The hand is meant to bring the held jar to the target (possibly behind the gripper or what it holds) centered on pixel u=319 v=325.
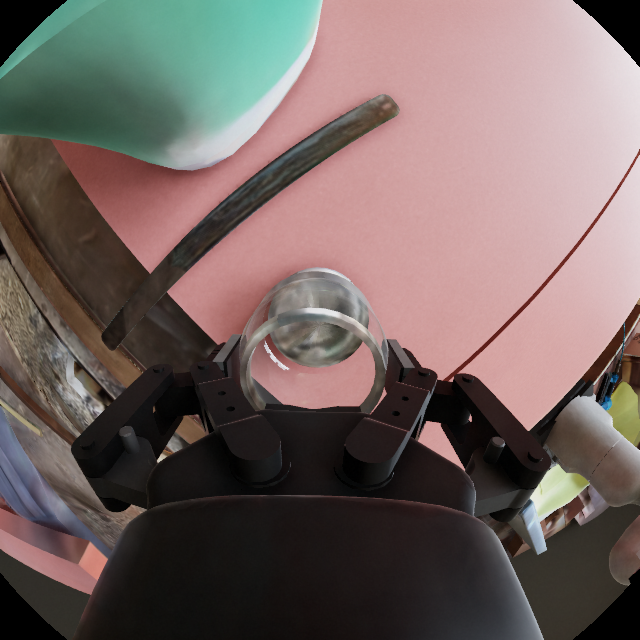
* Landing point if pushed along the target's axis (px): x=314, y=325
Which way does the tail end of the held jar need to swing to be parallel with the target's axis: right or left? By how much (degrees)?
Right, 4°
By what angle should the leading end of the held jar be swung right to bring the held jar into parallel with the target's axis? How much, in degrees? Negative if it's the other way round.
-4
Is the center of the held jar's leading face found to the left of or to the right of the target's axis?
Left
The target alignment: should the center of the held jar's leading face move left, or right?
Right
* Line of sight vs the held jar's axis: 23°
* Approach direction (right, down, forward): [-0.07, -0.32, 0.94]
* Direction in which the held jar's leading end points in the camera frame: [0.01, -0.35, 0.94]
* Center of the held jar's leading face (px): x=315, y=328
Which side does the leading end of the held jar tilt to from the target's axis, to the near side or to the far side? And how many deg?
Near side, 1°
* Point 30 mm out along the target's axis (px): x=322, y=343
